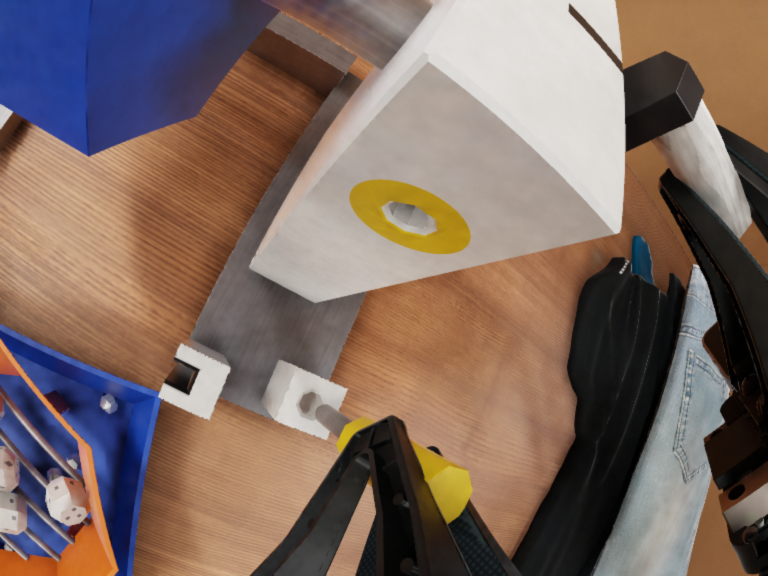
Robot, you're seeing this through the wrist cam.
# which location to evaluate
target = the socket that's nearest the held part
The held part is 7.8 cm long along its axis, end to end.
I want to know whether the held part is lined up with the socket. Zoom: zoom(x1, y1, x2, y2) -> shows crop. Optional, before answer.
zoom(270, 340, 370, 440)
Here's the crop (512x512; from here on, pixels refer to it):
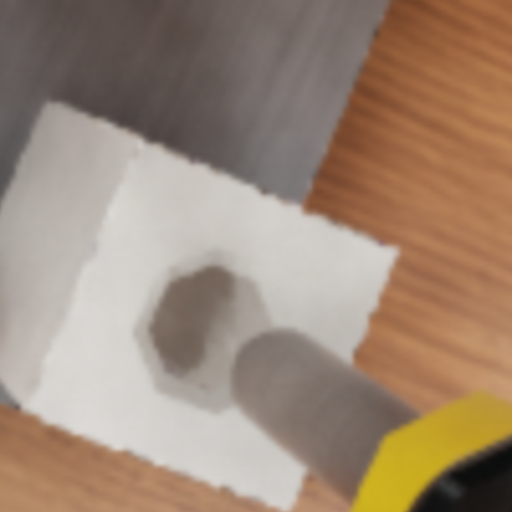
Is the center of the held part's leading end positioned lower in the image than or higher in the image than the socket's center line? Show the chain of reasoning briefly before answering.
Leading end at [257, 361], socket at [216, 331]
Gap along the axis ≈ 6.1 mm
Pushed straight in, it lands at [235, 345]
Its miss has a component of 15.4 px down in the image
Scale that way ≈ 12.09 px/mm
Offset = 15.4 / 12.09 = 1.3 mm
So: Lower
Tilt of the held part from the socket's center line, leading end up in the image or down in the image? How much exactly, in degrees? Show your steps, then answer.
Leading end at [257, 361]
20 mm back along its center line: [361, 440]
If it were straight, that would be at [343, 418]
The difference has a component of 24.3 px down in the image
At about 13.99 px/mm, that's 24.3 / 13.99 = 1.7 mm
Its rear end leans asin(1.7 / 20) = 5° that way, so its leading end points up in the image
So: Up, 5°
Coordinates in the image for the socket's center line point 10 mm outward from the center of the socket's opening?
[252, 355]
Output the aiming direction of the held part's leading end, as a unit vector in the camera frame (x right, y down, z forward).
[-0.50, 0.01, 0.87]
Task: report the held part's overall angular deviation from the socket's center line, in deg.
6°
